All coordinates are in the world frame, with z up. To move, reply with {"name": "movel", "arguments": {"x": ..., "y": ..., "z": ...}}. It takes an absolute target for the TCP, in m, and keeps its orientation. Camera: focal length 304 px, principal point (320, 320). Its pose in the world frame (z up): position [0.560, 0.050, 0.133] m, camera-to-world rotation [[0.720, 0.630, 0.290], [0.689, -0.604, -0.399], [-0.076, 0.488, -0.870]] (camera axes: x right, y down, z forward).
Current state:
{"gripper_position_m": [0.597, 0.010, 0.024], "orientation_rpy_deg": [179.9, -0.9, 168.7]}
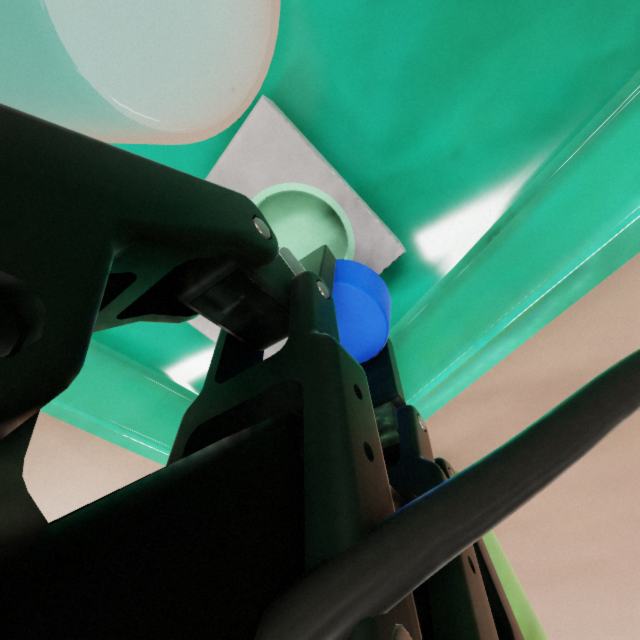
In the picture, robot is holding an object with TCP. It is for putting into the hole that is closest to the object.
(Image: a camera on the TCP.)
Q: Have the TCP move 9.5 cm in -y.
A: {"name": "movel", "arguments": {"x": 0.597, "y": -0.085, "z": 0.024}}
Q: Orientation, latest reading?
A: [179.9, -0.9, 168.7]
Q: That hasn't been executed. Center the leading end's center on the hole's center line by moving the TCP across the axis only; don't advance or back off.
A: {"name": "movel", "arguments": {"x": 0.569, "y": 0.012, "z": 0.024}}
